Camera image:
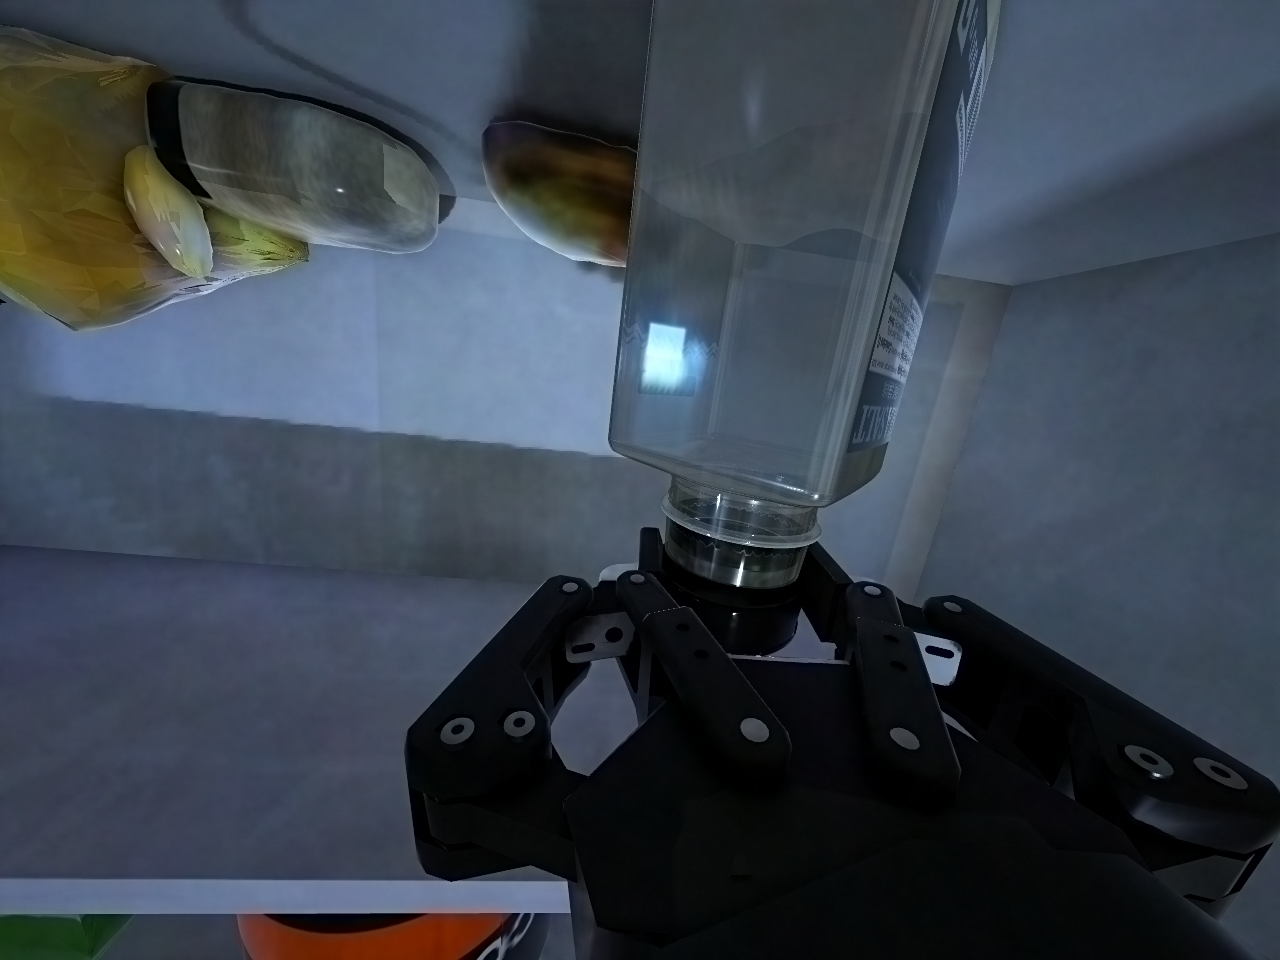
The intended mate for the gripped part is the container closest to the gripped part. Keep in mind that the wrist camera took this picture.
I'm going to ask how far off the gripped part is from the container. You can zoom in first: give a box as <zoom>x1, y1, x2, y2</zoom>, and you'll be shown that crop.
<zoom>540, 440, 830, 730</zoom>
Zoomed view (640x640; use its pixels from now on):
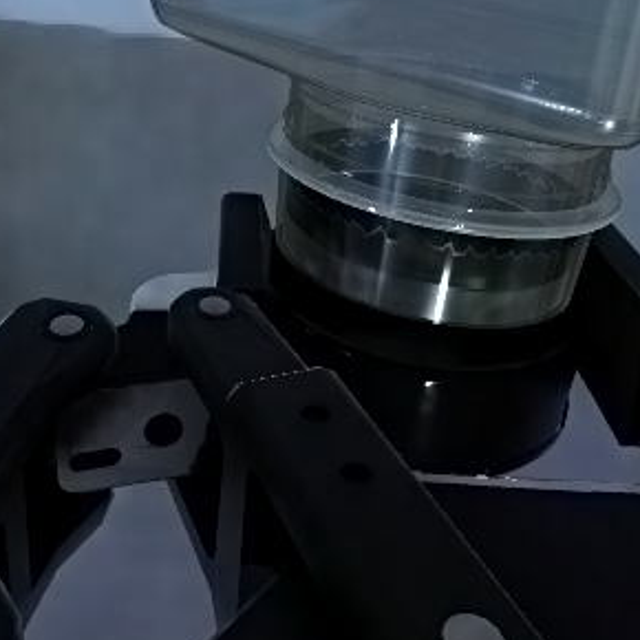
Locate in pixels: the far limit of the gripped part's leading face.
(429, 208)
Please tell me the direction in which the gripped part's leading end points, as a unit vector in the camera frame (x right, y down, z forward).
[0.08, -0.95, -0.31]
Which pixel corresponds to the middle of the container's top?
(419, 254)
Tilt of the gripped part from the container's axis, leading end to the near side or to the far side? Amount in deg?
Near side, 4 degrees
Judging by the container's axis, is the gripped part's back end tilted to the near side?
No
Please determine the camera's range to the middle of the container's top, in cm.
16.1 cm
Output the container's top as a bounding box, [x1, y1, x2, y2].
[274, 198, 572, 329]
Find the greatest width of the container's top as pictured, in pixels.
305 px
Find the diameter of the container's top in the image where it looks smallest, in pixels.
114 px
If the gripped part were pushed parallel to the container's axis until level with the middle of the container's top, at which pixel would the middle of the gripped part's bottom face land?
(420, 254)
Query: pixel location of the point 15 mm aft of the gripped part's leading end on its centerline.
(404, 350)
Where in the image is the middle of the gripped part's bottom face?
(416, 273)
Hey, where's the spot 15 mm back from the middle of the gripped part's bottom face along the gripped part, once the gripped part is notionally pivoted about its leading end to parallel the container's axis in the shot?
(401, 353)
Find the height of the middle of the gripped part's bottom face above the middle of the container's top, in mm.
3.6 mm
